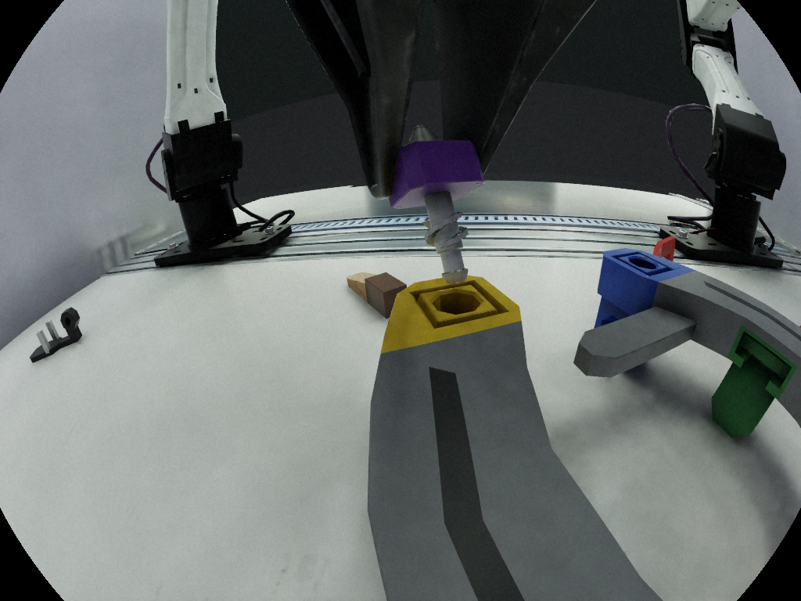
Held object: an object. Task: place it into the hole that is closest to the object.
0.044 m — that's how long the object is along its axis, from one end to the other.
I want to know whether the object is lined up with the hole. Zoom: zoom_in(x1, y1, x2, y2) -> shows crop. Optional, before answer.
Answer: zoom_in(360, 160, 560, 360)
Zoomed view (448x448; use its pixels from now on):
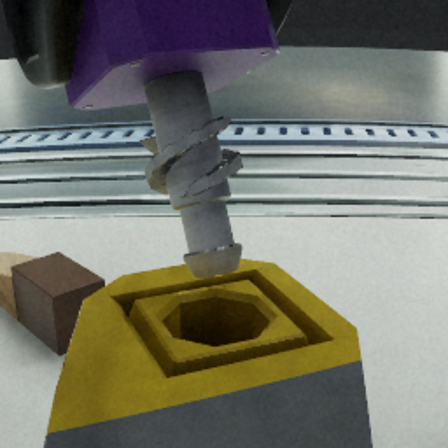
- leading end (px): (217, 274)
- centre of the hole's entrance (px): (216, 315)
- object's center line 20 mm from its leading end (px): (179, 105)
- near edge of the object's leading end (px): (215, 276)
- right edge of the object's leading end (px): (243, 269)
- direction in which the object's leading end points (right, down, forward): [0.22, 0.97, 0.07]
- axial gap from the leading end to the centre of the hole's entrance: 5 mm
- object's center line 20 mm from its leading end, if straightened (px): (213, 101)
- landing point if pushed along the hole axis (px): (217, 313)
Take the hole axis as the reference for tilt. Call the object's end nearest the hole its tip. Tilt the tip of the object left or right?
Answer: Left
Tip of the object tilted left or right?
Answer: Right
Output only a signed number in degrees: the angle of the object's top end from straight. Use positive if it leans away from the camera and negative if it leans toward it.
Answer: 22
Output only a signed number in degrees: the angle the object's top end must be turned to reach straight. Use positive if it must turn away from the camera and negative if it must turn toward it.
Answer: -22
